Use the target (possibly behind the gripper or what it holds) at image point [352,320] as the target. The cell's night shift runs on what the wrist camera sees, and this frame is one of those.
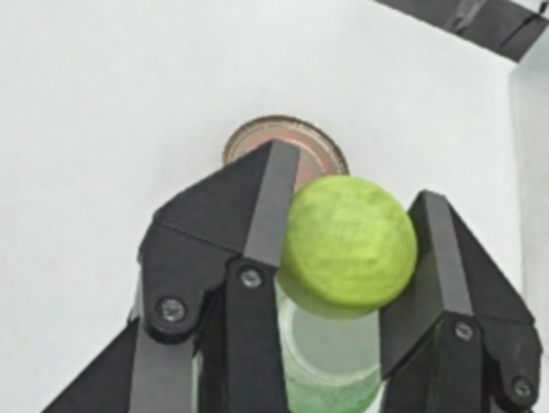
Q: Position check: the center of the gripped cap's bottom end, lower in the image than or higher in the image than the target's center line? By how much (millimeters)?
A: Higher, 10.2 mm
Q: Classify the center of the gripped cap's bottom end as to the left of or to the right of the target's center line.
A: Left
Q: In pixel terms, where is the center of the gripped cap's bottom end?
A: (336, 254)
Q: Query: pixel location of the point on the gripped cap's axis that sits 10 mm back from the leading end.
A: (351, 239)
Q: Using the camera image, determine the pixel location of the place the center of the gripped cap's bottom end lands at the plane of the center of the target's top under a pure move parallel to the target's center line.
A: (313, 278)
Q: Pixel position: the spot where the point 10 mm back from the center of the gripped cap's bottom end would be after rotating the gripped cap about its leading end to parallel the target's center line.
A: (351, 237)
